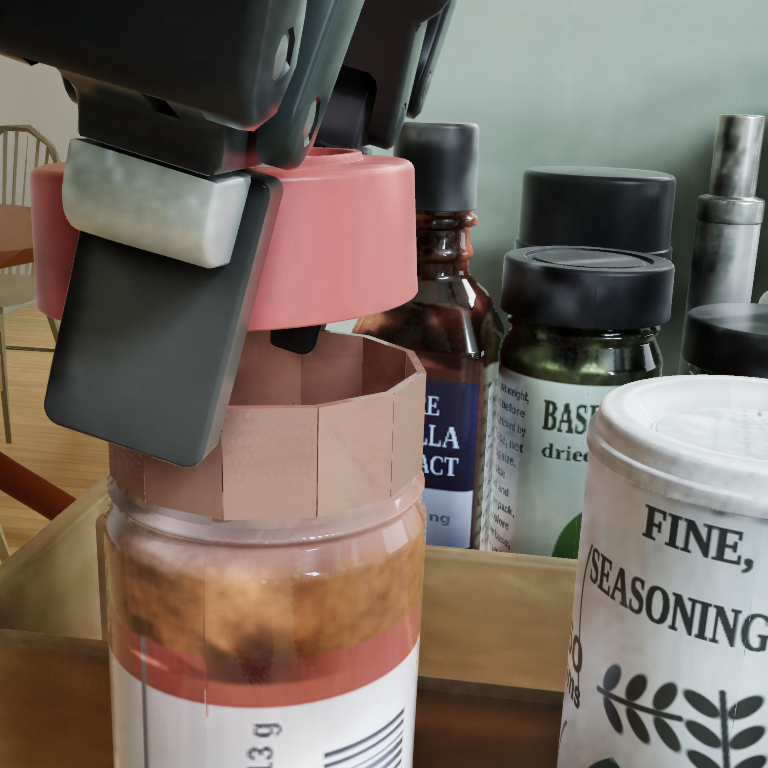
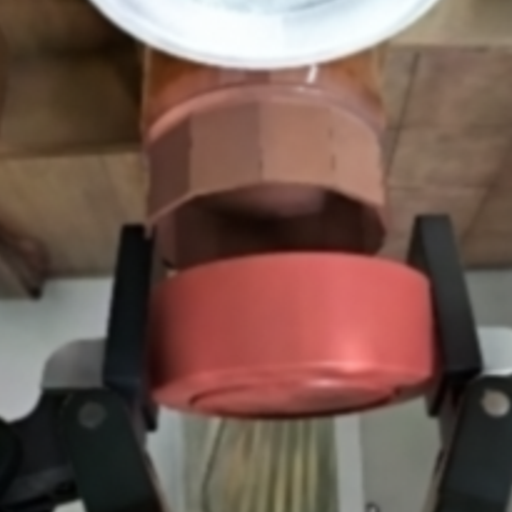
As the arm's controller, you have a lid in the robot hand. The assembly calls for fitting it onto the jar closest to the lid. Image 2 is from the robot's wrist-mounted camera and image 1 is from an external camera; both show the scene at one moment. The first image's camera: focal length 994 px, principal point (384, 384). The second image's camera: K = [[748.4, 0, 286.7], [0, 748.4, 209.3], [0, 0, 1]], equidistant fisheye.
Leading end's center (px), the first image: (231, 293)
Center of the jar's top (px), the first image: (267, 361)
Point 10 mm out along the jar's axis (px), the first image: (267, 299)
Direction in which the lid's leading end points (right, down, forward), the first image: [0.01, 0.96, 0.27]
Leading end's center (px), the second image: (289, 301)
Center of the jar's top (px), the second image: (267, 240)
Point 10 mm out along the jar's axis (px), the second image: (269, 288)
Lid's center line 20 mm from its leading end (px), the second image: (294, 401)
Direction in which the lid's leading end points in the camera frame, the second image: [-0.04, -0.91, 0.41]
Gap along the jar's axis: 11 mm
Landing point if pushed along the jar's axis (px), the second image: (286, 248)
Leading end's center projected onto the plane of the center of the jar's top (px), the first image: (232, 365)

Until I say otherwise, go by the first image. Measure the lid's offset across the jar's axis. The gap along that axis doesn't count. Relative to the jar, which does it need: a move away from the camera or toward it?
away

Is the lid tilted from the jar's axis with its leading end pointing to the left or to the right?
Right

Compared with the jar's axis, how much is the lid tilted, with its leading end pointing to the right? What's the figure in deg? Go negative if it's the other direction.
2.2

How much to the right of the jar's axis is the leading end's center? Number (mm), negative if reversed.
-5

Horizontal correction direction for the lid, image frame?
right

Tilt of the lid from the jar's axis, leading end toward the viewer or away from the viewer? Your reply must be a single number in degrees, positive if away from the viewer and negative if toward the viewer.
-0.8
